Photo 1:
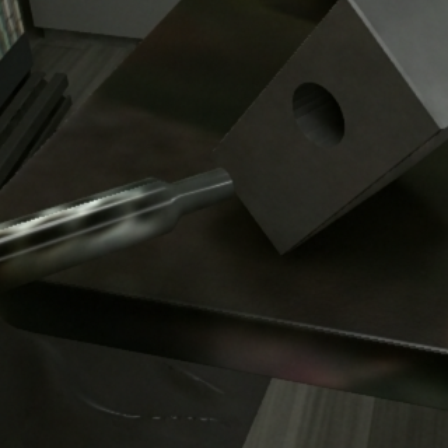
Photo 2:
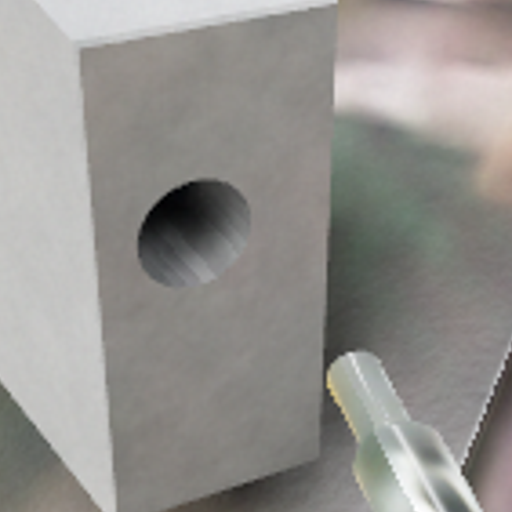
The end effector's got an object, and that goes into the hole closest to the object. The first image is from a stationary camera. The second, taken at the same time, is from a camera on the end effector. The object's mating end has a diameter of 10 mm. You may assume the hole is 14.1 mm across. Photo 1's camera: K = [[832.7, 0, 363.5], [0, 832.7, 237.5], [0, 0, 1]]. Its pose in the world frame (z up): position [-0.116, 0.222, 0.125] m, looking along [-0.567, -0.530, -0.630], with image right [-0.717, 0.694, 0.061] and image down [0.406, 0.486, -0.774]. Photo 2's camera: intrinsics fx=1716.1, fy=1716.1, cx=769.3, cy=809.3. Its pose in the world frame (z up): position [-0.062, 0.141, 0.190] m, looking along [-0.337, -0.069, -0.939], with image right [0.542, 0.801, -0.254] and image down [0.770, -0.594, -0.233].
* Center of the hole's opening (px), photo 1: [317, 115]
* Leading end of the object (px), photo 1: [224, 183]
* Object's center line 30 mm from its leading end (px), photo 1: [64, 236]
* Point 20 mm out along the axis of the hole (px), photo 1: [246, 154]
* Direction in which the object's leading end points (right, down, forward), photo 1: [0.76, -0.32, 0.57]
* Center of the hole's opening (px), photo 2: [195, 235]
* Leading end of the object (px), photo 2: [353, 372]
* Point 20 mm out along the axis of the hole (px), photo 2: [288, 339]
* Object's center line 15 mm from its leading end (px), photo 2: [405, 470]
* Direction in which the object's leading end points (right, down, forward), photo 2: [-0.46, -0.79, 0.39]
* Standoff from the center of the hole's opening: 28 mm
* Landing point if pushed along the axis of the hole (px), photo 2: [217, 222]
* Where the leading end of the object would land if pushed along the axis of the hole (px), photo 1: [328, 124]
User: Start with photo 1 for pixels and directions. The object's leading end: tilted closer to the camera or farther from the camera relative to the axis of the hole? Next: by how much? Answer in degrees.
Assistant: Closer, 6°
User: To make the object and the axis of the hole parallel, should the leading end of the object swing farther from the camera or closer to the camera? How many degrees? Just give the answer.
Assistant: Farther, 6°
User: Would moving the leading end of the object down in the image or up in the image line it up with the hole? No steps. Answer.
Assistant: Up
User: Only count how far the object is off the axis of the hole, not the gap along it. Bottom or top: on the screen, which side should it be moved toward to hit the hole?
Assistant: top
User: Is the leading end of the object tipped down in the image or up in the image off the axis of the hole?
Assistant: Down
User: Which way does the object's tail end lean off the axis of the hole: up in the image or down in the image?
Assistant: Up
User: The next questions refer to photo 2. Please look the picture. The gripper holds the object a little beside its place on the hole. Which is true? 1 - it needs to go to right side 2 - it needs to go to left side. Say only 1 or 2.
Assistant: 2
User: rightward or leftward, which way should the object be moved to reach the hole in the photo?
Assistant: leftward
